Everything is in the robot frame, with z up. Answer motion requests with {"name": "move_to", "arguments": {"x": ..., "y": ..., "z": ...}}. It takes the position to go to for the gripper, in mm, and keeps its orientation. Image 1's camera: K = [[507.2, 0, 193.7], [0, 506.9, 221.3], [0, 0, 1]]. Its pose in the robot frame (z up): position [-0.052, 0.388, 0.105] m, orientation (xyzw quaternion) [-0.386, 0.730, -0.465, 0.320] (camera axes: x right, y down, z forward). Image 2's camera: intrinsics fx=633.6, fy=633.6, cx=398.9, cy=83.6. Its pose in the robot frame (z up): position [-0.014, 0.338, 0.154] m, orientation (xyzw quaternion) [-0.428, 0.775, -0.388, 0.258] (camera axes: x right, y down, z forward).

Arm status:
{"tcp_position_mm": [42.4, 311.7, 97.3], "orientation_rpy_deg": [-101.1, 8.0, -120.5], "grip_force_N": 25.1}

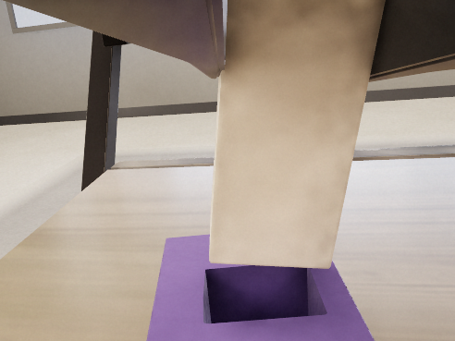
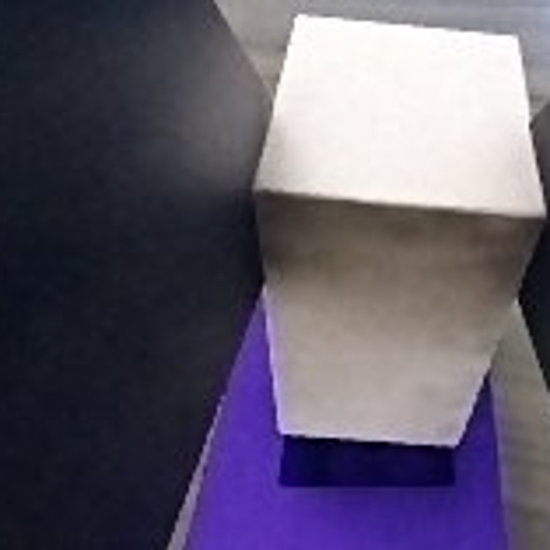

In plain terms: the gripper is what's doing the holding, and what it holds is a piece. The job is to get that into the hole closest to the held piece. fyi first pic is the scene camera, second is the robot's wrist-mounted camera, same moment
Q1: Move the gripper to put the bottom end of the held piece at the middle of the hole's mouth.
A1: {"name": "move_to", "arguments": {"x": 43.6, "y": 313.7, "z": 82.2}}
